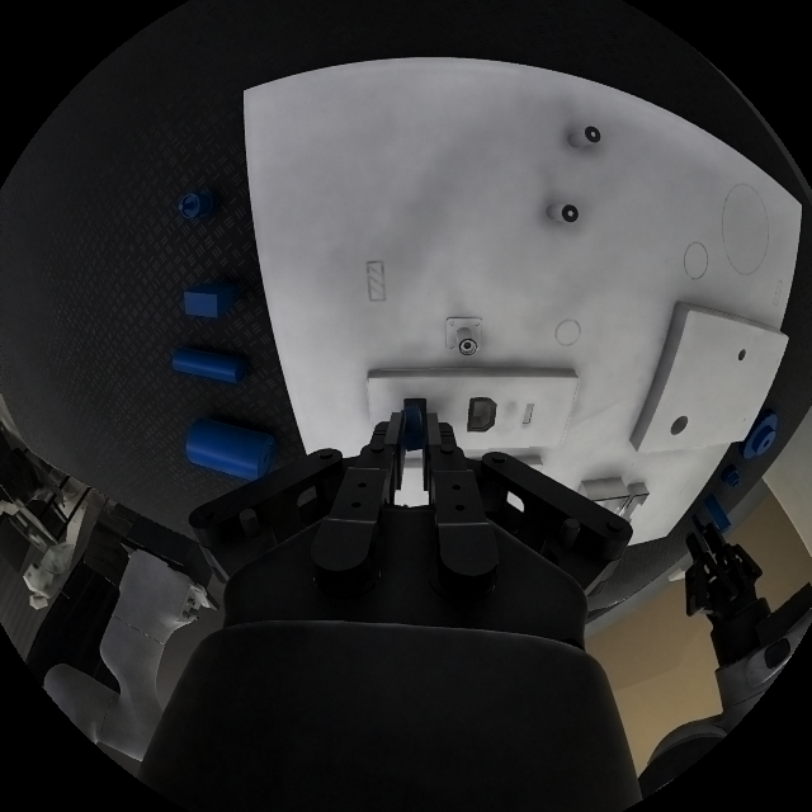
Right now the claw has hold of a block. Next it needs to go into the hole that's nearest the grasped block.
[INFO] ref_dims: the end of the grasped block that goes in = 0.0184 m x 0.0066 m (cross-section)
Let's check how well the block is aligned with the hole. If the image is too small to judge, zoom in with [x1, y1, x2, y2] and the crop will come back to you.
[360, 370, 490, 500]
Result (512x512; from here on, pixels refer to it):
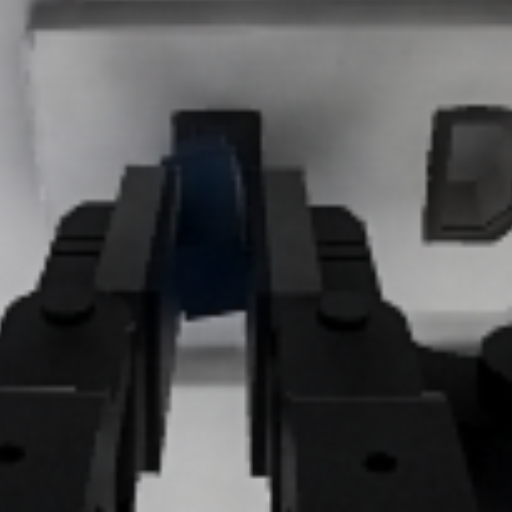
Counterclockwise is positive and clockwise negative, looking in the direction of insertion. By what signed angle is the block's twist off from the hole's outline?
+11°
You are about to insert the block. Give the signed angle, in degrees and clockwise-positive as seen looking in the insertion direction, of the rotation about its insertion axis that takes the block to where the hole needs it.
+11°
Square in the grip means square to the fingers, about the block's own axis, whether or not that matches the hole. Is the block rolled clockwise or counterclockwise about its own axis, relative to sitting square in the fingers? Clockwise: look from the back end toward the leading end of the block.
counterclockwise
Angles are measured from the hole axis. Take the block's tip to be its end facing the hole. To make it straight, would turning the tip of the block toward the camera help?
Yes
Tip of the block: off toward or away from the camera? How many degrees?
Away, 15°
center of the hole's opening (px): [218, 183]
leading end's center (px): [214, 197]
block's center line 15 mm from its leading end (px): [213, 242]
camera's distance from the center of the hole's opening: 17.5 cm
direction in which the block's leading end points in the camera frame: [0.04, -0.33, 0.94]
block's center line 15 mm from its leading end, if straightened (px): [212, 268]
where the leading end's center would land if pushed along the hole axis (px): [215, 183]
